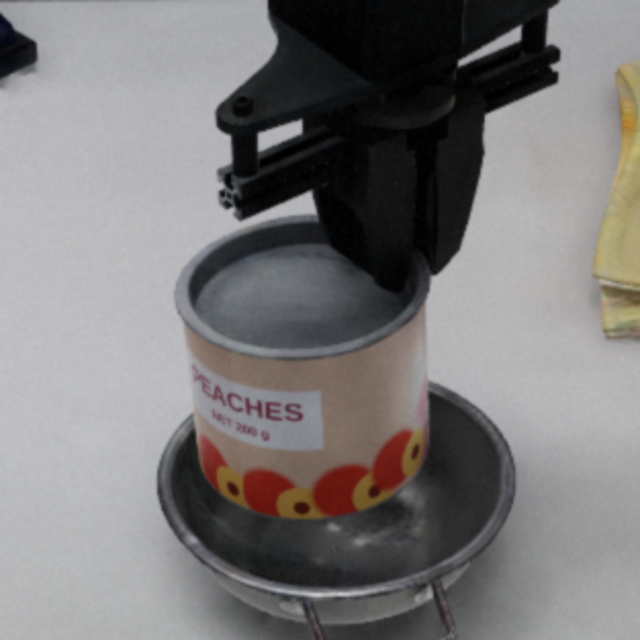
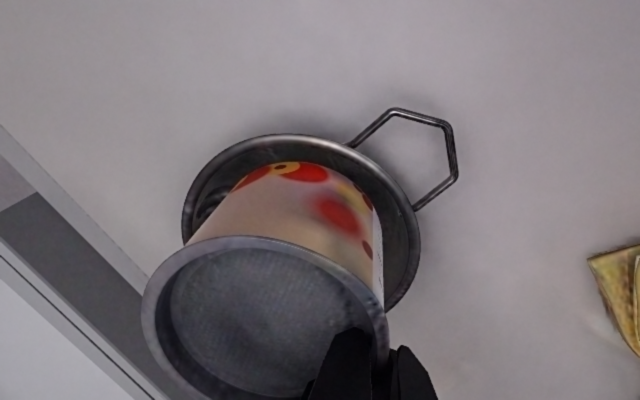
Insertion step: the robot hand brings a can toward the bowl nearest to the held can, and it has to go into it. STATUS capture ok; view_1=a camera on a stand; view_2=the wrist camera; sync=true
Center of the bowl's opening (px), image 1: (334, 473)
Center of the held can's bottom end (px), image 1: (313, 447)
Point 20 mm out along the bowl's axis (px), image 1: (334, 417)
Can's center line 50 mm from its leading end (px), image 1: (303, 299)
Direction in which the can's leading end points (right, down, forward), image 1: [0.13, 0.75, 0.65]
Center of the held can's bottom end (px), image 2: (300, 237)
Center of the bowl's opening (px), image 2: (296, 249)
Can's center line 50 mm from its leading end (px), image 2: (268, 330)
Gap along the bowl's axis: 4 mm
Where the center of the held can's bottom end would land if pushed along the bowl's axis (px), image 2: (301, 232)
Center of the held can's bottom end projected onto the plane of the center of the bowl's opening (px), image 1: (313, 457)
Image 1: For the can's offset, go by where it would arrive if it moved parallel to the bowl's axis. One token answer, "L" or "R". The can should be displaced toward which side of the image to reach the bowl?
R
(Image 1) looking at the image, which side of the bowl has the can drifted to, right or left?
left
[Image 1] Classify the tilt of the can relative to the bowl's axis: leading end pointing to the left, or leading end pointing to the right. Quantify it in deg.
Right, 2°
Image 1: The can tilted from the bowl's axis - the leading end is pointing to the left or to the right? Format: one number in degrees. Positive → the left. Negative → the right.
-2
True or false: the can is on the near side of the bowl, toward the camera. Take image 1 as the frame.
False
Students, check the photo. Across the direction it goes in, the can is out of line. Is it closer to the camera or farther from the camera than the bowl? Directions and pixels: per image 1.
Farther
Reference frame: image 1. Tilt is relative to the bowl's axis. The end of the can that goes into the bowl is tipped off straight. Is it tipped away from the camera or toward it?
toward
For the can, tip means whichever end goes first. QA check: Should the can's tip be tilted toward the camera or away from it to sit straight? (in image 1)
The tip should be tilted 2° away from the camera.
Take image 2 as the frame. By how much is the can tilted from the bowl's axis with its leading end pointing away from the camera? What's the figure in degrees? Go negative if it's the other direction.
3
